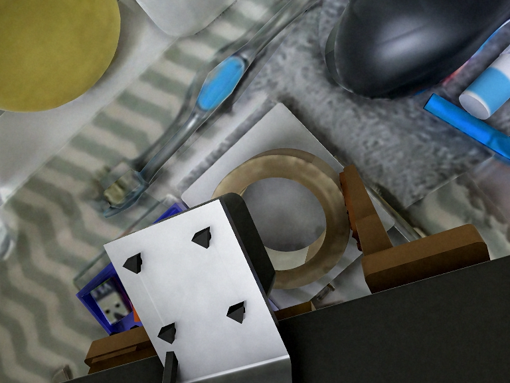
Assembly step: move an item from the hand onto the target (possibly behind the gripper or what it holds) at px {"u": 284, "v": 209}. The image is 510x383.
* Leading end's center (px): (283, 210)
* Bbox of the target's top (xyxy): [178, 99, 397, 320]
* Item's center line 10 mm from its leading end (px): (279, 217)
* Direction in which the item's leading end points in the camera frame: [0.22, -0.23, 0.95]
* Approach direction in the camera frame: [0.12, 0.03, 0.99]
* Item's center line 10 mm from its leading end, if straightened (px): (282, 211)
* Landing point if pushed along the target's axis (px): (285, 210)
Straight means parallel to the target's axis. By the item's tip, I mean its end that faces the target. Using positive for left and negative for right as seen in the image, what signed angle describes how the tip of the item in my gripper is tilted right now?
-6°
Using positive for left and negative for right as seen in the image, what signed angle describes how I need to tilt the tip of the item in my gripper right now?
6°
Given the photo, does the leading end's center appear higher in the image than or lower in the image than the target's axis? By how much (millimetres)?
0 mm
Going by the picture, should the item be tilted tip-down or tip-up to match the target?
tip-down
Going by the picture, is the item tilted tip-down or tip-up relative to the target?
tip-up
